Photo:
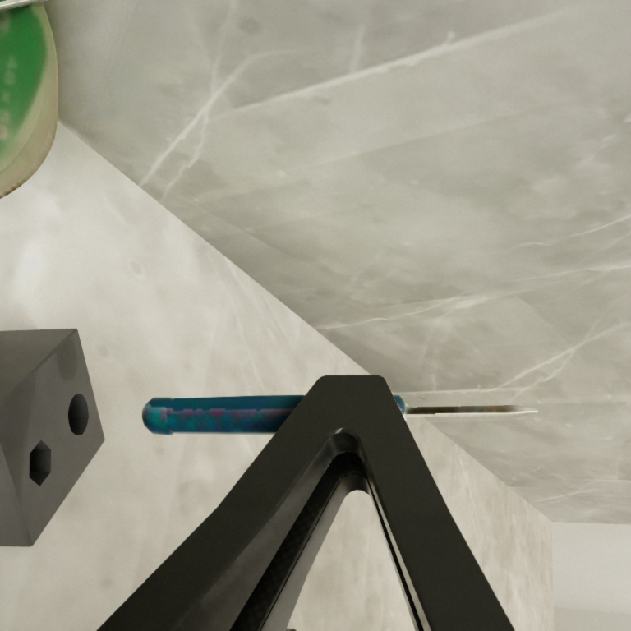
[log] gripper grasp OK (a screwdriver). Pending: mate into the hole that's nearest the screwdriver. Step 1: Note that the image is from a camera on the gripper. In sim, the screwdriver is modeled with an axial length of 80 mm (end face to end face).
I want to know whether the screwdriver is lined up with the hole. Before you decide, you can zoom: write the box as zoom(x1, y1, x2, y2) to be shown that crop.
zoom(0, 230, 310, 540)
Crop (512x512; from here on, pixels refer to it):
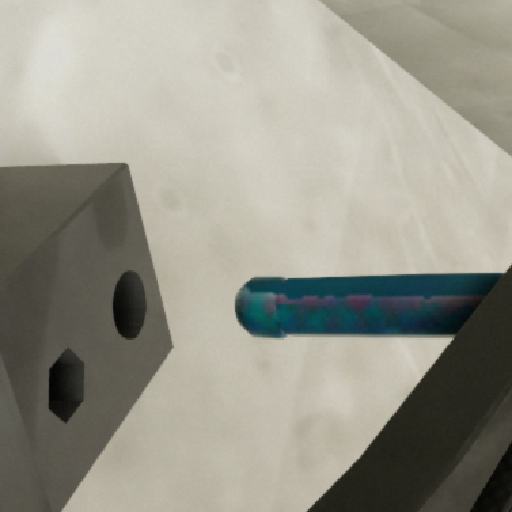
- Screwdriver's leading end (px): [241, 307]
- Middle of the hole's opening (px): [130, 305]
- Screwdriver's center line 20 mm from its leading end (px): [388, 305]
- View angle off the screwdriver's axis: 64.2 degrees
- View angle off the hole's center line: 63.0 degrees
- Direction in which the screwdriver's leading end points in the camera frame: [-0.98, 0.04, 0.20]
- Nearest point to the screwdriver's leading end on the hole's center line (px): [241, 303]
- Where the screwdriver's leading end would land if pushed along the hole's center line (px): [129, 308]

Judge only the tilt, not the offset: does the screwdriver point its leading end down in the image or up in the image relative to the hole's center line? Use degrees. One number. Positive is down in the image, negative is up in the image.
-0.1

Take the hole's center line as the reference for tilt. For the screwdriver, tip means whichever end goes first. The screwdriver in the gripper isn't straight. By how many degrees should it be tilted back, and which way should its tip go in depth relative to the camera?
4.0°, tip toward the camera

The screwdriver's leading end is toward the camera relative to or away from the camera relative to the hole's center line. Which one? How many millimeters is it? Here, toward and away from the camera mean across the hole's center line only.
0.1 mm toward
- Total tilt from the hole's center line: 4.0 degrees
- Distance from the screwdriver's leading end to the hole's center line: 0.4 mm
